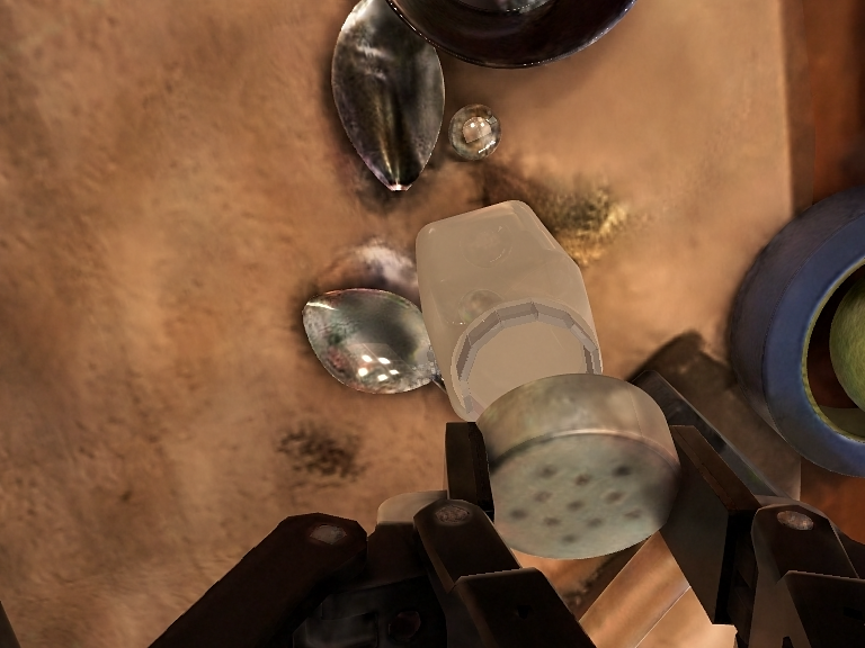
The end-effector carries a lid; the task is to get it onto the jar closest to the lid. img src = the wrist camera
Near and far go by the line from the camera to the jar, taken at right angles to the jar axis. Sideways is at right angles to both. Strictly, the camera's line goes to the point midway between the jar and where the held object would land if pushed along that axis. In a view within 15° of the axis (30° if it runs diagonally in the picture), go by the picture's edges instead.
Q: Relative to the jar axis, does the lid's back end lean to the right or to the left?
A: left
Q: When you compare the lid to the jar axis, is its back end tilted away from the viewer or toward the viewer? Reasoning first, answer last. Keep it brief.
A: Leading end at (565, 441)
10 mm back along its center line: (573, 478)
If it were straight, that would be at (576, 465)
The difference has a component of 12.1 px away from the viewer
At about 4.36 px/mm, that's 12.1 / 4.36 = 2.8 mm
Its back end leans asin(2.8 / 10) = 16° that way, so its leading end points toward the viewer
Final answer: away
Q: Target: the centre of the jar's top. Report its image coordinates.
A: (531, 381)
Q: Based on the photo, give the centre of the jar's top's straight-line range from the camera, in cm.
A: 20.1 cm
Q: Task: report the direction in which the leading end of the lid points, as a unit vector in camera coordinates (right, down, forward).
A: [-0.01, -0.63, 0.78]
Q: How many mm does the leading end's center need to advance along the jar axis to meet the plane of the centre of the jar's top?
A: 31.6 mm
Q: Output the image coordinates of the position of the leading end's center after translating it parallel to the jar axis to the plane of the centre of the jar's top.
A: (538, 379)
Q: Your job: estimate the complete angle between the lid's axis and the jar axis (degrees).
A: 19°
